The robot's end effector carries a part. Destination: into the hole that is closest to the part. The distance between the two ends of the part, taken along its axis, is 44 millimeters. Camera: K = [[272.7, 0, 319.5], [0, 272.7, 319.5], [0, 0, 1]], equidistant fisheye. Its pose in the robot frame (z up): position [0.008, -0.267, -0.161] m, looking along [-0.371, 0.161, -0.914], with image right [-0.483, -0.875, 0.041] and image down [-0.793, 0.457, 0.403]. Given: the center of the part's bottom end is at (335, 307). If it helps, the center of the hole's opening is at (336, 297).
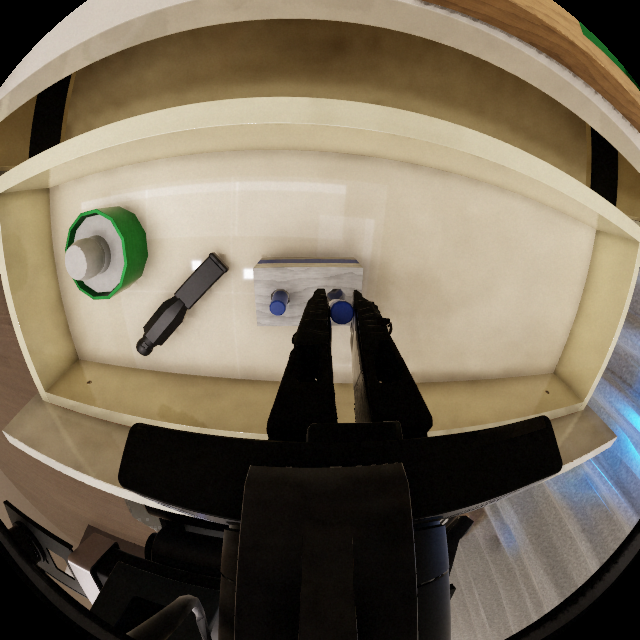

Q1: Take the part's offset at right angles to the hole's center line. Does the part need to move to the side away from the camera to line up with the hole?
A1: Yes
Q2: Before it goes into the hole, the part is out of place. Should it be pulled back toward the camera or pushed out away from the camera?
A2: Pushed out
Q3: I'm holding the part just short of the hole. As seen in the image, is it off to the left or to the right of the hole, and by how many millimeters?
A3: To the left, 2 mm
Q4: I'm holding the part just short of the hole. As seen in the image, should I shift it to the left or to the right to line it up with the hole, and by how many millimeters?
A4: To the right, 2 mm
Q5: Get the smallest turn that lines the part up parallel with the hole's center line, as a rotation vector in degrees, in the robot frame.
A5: [-7, -18, 0]
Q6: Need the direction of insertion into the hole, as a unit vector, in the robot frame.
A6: [0.00, 0.00, -1.00]
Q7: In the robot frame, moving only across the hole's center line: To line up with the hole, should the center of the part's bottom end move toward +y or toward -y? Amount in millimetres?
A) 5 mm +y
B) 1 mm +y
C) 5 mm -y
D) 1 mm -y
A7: D
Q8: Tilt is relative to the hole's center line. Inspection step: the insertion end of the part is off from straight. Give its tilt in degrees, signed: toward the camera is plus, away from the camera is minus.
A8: -19°
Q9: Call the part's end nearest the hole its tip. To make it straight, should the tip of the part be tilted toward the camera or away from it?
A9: The tip should be tilted 19° toward the camera.
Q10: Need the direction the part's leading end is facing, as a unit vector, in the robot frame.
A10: [-0.30, 0.12, -0.95]
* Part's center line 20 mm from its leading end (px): (338, 309)
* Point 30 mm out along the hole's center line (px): (342, 318)
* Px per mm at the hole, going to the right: 1.7
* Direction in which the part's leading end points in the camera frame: [0.00, -0.09, 1.00]
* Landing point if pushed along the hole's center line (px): (332, 296)
